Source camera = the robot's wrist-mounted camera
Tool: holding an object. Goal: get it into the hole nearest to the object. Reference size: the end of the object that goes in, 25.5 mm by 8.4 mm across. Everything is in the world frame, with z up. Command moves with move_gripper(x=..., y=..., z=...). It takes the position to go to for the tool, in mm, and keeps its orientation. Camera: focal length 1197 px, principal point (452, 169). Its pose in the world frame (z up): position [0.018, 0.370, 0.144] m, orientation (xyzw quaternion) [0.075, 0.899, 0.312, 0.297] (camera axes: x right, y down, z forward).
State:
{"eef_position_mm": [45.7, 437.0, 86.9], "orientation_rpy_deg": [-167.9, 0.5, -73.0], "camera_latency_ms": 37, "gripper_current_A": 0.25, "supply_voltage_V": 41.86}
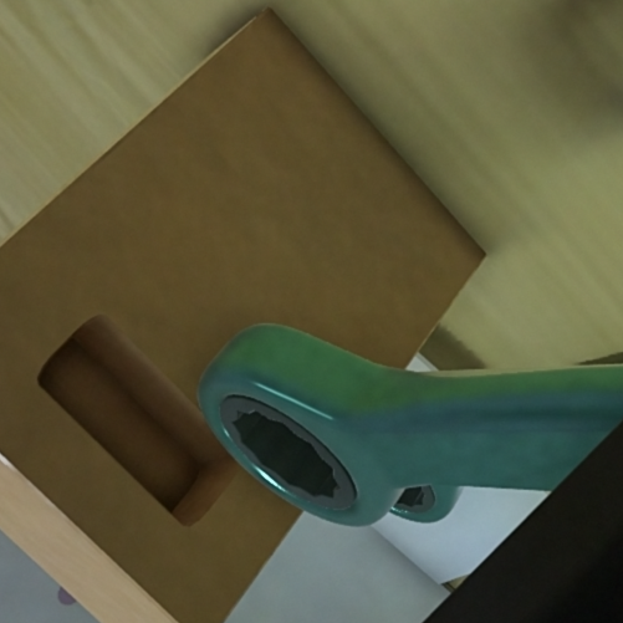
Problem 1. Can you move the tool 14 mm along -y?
move_gripper(x=45.7, y=423.0, z=86.9)
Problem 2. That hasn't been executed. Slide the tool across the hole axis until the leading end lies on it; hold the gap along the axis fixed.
move_gripper(x=47.4, y=433.3, z=84.8)
